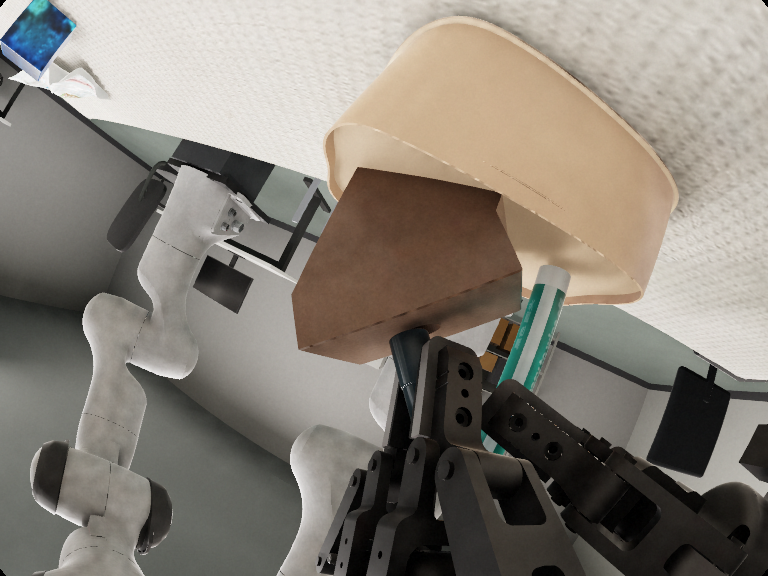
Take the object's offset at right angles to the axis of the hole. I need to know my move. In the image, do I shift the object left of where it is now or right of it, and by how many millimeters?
Right of it, 5.4 mm

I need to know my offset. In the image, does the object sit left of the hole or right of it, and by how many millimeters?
Left of it, 5.4 mm

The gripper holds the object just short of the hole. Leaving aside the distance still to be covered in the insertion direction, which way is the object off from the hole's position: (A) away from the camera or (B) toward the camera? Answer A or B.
B

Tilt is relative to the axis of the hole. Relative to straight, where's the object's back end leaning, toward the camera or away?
It's leaning toward the camera.

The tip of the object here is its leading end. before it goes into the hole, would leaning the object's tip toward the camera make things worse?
no
